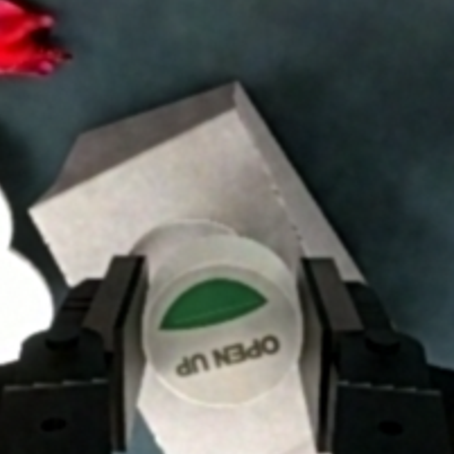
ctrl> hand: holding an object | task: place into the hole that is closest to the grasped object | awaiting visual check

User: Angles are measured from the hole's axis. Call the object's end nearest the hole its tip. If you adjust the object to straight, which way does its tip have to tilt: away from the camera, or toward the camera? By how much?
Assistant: Away from the camera, 4 degrees
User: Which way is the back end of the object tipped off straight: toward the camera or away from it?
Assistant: The back end is tipped away from the camera.
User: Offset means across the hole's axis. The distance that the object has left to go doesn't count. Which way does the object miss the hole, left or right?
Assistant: right
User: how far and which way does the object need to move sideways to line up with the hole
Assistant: 7.0 mm left
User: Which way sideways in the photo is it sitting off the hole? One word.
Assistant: right
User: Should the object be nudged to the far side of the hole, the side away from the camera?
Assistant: Yes
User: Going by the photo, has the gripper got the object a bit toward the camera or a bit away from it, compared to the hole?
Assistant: A bit toward the camera, 7.8 mm.
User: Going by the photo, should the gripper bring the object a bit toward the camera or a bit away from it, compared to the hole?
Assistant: A bit away from the camera, 7.8 mm.
